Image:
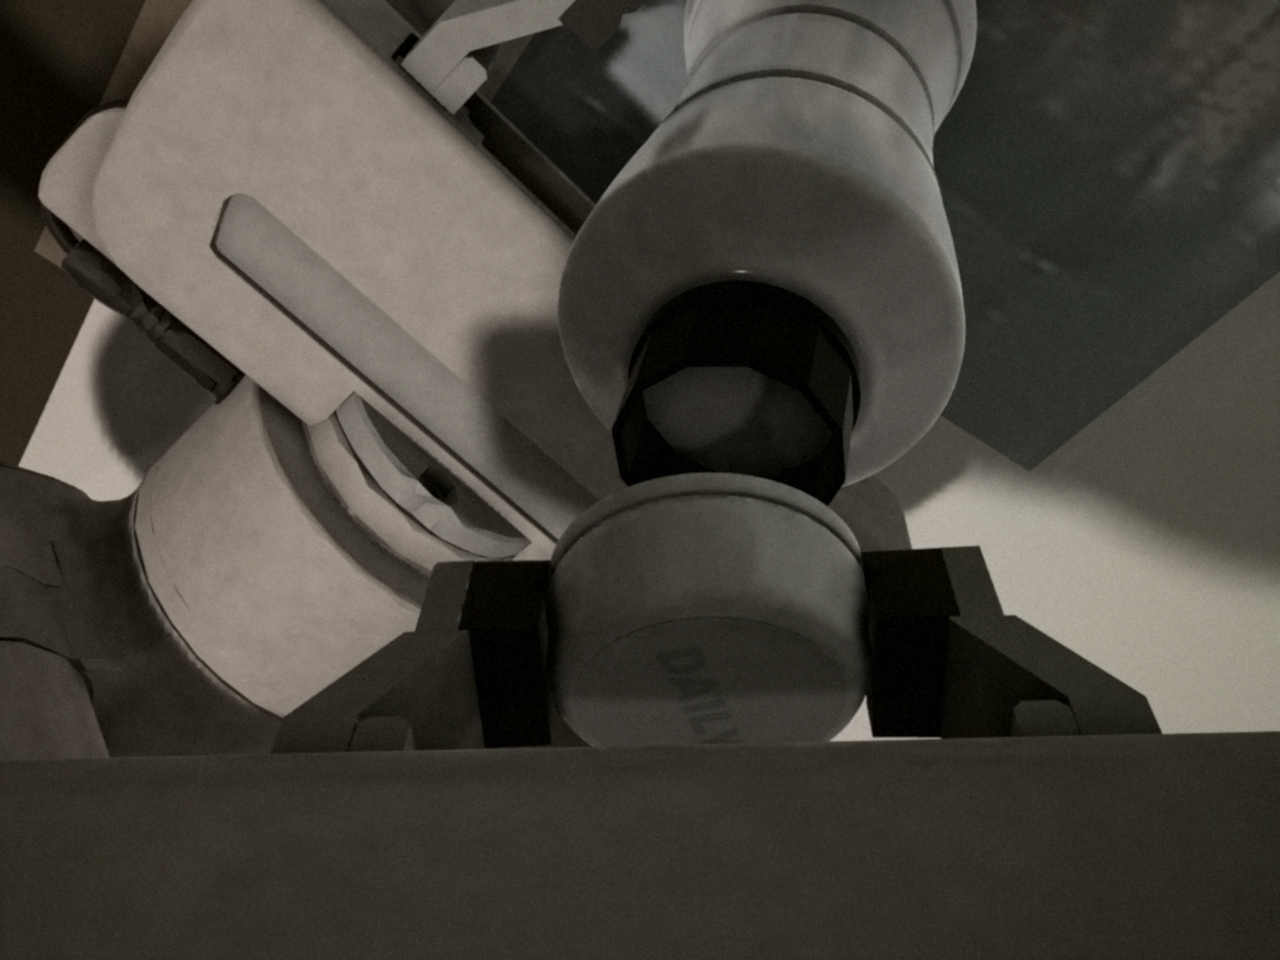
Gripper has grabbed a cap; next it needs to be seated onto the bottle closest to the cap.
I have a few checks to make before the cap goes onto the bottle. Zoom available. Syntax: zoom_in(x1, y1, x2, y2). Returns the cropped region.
zoom_in(400, 230, 940, 770)
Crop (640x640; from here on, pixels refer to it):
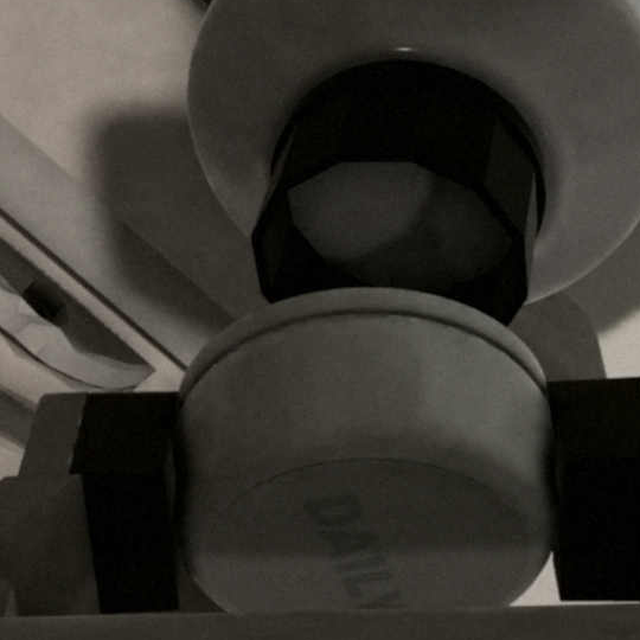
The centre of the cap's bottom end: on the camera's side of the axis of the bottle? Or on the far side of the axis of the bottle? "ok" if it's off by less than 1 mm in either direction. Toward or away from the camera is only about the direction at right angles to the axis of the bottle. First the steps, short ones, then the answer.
Leading end at (362, 411), bottle at (388, 267)
Gap along the axis ≈ 29.0 mm
Pushed straight on, it lands at (399, 250)
Its miss has a component of 18.7 px towards the camera
Scale that way ≈ 6.45 px/mm
Offset = 18.7 / 6.45 = 2.9 mm
So: Camera's side
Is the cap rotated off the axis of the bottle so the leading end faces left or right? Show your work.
Leading end at (362, 411)
10 mm back along its center line: (364, 486)
If it were straight, that would be at (347, 476)
The difference has a component of 19.5 px right
At about 9.66 px/mm, that's 19.5 / 9.66 = 2.0 mm
Its back end leans asin(2.0 / 10) = 12° that way, so its leading end points left
So: Left
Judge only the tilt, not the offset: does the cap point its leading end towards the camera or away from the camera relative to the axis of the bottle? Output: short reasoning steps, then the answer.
If it were straight, the cap would be seen about 44° from end-on
It's seen about 51° from end-on
Its back end leans 51 - 44 = 7° away from the camera, so its leading end points towards the camera
So: Towards
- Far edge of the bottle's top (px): (365, 368)
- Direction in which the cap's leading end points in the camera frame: [0.00, -0.73, 0.68]
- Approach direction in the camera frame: [0.19, -0.62, 0.76]
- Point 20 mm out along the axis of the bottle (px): (363, 374)
